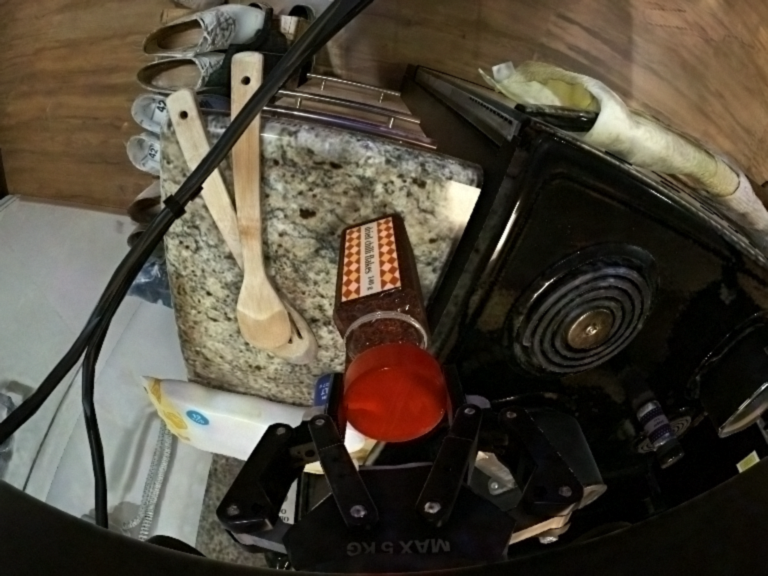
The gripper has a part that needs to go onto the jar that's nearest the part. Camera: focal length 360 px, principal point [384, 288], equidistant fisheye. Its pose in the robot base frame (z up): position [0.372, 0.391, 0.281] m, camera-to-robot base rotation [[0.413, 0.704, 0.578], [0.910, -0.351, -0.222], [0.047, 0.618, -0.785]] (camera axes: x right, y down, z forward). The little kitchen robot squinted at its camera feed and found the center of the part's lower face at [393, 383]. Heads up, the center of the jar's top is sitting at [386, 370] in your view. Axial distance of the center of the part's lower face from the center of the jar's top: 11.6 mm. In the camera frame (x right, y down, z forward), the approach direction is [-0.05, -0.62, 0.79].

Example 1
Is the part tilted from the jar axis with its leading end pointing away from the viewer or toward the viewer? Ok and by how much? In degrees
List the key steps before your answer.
If it were straight, the part would be seen about 54° from end-on
It's seen about 37° from end-on
Its rear end leans 54 - 37 = 17° toward the viewer, so its leading end points away from the viewer
Final answer: away, 17 degrees
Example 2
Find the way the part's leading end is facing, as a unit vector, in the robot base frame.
[0.27, -0.09, -0.96]
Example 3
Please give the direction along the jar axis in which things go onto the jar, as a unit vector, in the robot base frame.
[0.00, 0.00, -1.00]
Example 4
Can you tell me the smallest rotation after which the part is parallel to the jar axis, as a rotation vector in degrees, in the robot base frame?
[5, 15, 0]
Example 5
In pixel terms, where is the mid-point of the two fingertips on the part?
[394, 379]
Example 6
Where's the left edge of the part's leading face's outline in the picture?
[344, 386]
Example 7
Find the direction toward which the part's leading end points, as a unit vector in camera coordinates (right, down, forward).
[-0.02, -0.37, 0.93]
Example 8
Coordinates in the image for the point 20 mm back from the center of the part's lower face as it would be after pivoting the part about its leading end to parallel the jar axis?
[396, 412]
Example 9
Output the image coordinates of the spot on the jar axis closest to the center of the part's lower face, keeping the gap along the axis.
[387, 386]
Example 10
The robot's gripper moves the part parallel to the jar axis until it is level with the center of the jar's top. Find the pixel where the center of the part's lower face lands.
[392, 368]
